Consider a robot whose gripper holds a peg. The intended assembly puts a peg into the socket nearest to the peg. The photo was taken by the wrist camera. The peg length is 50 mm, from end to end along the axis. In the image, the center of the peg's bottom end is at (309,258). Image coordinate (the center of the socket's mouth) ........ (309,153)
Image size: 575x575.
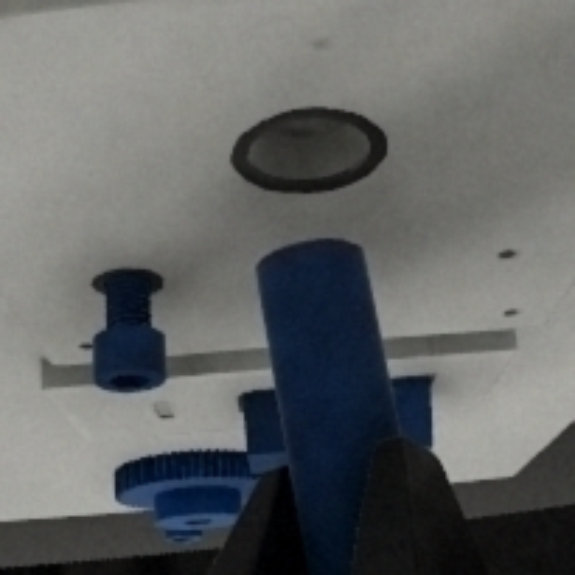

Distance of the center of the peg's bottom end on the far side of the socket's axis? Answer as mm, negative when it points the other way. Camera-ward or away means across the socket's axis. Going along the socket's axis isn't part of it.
10.4

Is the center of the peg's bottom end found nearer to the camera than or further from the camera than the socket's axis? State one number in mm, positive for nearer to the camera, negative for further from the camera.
-10.4

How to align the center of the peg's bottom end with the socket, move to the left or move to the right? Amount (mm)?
Right, 1.4 mm

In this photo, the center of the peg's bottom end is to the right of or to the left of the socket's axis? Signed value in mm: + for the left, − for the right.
1.4

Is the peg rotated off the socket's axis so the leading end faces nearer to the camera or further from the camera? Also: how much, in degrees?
Nearer, 6.4 deg

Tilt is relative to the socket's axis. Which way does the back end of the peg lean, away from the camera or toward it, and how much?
Away from the camera, 6.4 degrees.

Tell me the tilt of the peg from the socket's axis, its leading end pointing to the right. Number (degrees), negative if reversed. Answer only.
-4.0

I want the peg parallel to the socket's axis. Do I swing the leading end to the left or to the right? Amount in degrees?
Right, 4.0 deg

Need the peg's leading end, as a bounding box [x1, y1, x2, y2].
[254, 237, 363, 277]

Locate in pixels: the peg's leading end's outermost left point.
(254,267)

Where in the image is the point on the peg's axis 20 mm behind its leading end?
(332,392)

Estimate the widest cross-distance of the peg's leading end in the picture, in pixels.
110 px

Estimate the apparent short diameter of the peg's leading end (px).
37 px

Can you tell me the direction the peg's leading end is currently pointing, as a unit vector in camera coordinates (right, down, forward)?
[-0.18, -0.97, 0.17]

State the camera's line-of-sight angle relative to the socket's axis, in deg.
57.4 deg

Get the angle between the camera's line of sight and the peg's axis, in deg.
70.6 deg

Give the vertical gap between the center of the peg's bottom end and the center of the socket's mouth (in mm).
11.3 mm

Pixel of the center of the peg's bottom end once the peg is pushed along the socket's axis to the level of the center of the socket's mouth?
(302,191)
